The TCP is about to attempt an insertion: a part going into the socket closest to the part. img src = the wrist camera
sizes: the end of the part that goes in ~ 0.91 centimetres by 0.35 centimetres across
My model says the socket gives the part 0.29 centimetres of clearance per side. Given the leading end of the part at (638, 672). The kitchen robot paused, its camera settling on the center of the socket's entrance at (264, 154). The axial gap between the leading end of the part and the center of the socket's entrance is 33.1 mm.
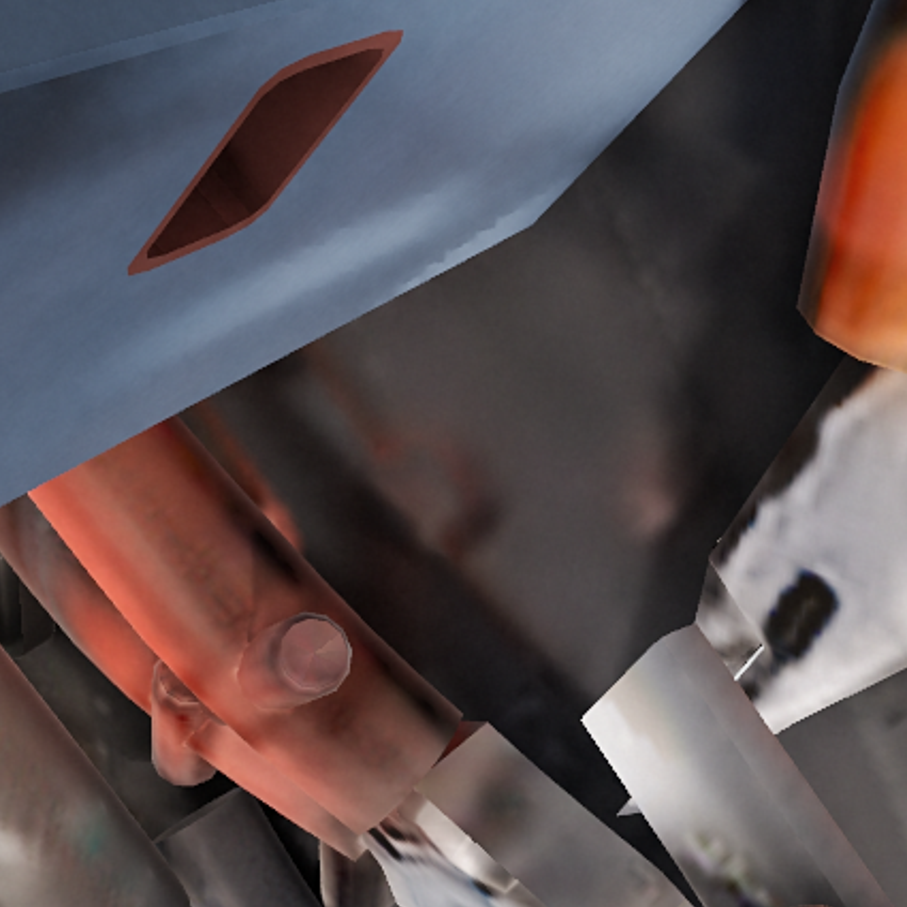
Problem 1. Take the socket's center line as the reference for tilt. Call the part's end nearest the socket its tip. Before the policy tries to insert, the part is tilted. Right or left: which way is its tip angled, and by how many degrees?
Right, 5 degrees

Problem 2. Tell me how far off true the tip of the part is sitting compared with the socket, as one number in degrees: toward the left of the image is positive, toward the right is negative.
-5°

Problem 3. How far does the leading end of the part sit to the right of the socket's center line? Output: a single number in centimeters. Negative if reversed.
-0.2

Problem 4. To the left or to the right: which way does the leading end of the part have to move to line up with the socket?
Right

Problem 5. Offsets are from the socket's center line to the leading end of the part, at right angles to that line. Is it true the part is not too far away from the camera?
No

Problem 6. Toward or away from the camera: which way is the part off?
Away from the camera

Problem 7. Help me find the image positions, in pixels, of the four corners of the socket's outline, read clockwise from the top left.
(273, 79), (394, 40), (256, 216), (135, 266)

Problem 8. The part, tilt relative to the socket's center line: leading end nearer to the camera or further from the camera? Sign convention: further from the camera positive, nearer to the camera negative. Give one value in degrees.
17

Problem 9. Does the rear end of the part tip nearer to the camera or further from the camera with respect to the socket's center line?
Nearer

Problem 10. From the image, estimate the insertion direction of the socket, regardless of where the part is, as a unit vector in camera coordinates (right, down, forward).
[-0.64, -0.77, -0.01]

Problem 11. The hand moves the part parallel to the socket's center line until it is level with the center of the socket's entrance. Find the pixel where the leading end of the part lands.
(254, 215)

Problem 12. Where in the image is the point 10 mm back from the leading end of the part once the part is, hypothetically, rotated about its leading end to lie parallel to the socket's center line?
(753, 809)

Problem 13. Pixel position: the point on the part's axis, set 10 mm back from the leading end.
(740, 823)
